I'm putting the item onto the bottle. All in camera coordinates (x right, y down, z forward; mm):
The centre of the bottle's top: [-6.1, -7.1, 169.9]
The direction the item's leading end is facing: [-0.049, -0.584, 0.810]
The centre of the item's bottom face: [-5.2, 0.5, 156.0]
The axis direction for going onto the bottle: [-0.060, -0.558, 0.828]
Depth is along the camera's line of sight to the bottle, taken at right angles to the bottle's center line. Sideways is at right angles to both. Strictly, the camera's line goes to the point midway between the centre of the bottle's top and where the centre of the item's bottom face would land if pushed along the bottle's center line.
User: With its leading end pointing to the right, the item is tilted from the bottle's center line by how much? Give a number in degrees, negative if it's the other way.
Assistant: +1

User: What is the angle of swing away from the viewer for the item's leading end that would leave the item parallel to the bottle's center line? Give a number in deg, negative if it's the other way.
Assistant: +2

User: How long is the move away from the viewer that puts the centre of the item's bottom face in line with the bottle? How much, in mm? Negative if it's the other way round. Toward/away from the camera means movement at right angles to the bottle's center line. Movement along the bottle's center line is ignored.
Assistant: +1.5
